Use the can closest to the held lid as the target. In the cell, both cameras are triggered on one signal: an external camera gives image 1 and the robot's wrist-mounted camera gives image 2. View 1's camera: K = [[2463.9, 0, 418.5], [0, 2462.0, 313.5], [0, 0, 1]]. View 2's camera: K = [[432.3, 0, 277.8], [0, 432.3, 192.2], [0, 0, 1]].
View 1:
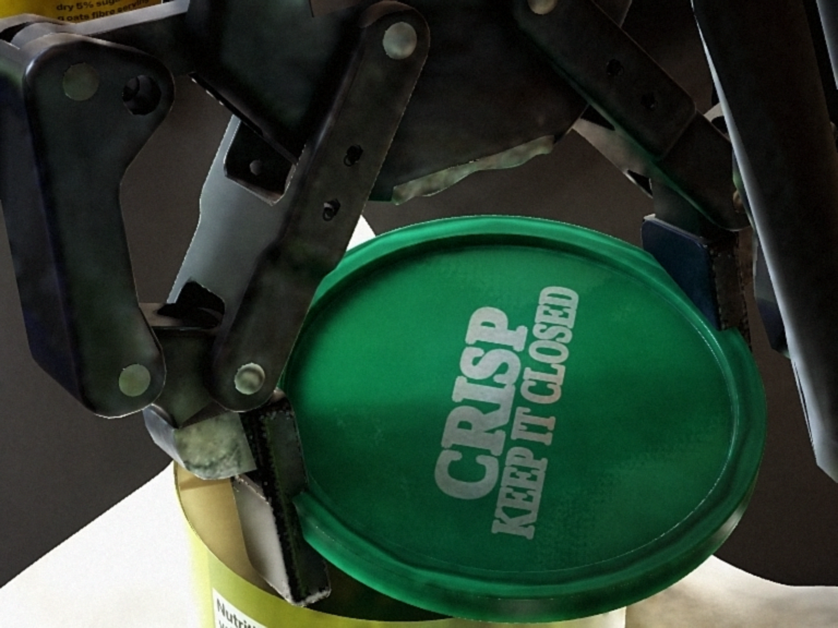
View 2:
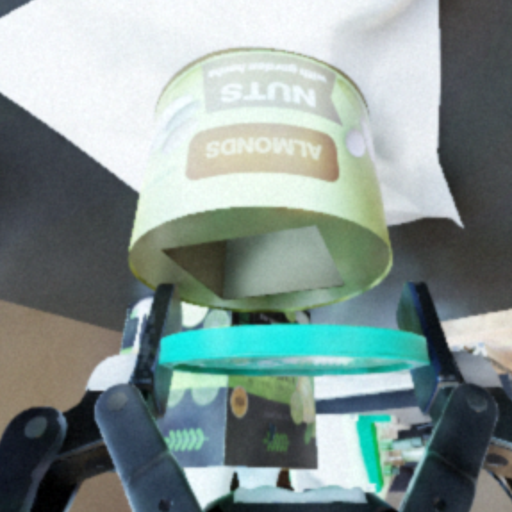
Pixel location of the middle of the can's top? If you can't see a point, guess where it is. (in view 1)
(403, 456)

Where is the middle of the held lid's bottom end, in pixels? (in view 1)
(506, 420)

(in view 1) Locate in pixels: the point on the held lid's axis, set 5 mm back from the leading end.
(508, 401)

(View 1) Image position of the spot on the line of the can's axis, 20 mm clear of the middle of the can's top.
(402, 372)

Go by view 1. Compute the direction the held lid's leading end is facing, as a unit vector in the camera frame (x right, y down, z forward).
[-0.04, 0.70, 0.71]

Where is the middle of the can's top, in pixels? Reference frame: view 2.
(261, 269)

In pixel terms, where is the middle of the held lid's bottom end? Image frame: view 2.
(291, 345)

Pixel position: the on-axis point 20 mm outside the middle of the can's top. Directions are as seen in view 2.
(261, 332)

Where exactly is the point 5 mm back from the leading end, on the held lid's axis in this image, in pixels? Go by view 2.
(292, 361)

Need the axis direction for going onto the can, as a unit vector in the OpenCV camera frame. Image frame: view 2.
[-0.01, -0.84, 0.55]

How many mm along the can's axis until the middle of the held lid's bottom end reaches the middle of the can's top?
19 mm

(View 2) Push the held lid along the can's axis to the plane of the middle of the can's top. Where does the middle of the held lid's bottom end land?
(290, 290)

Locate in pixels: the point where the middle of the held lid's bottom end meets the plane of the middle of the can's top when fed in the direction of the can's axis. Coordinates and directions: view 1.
(505, 502)

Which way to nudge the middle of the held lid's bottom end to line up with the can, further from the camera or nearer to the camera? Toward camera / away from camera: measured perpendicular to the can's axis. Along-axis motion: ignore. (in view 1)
Further

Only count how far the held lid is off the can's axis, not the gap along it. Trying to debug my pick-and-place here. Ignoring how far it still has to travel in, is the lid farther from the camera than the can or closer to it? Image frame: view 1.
Closer

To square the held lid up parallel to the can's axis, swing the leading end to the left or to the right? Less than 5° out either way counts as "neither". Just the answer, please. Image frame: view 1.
neither

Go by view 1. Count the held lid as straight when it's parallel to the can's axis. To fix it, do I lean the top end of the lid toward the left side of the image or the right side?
Left side

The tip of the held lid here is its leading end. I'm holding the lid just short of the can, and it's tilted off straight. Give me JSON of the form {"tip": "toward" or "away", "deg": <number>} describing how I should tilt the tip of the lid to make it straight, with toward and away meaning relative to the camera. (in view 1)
{"tip": "toward", "deg": 6.5}

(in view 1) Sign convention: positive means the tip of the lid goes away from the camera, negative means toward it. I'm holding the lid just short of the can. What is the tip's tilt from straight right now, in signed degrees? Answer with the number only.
6.5

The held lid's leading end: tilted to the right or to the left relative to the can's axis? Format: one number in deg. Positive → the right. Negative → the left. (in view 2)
0.6

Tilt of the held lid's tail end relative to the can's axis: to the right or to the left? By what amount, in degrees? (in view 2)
Left, 0.6°
